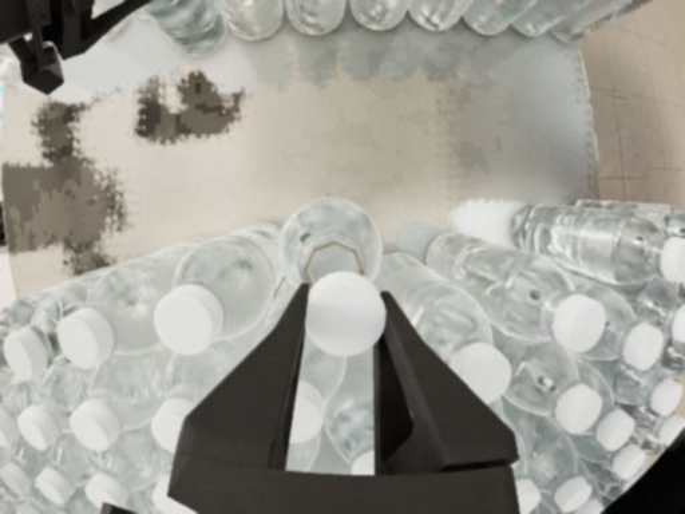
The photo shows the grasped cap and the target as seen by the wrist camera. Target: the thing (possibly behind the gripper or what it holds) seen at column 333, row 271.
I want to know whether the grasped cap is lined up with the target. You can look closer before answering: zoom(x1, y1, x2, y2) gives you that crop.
zoom(220, 180, 450, 410)
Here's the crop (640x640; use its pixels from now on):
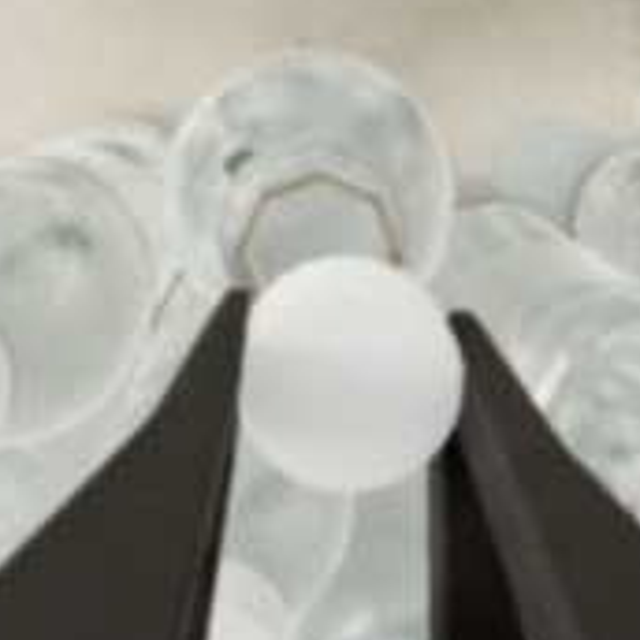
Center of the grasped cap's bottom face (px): (344, 358)
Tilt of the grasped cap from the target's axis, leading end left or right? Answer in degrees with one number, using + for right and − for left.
-0.6
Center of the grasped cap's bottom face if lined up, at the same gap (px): (319, 261)
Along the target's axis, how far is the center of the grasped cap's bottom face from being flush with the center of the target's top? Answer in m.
Unclear when looking along the axis: probably 0.000 to 0.013 m. A side view would help.
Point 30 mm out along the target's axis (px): (327, 312)
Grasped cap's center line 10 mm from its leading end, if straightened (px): (348, 382)
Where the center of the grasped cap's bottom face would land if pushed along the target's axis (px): (342, 348)
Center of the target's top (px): (318, 254)
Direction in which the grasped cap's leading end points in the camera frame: [-0.07, -0.13, 0.99]
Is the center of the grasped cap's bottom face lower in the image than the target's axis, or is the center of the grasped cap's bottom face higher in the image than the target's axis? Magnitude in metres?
Lower, 0.013 m
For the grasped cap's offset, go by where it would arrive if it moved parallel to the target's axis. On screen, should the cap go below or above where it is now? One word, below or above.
above
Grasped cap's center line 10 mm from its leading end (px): (349, 380)
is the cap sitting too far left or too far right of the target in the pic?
too far right
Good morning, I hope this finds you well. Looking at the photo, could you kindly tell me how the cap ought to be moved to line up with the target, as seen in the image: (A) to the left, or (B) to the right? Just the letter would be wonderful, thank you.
A
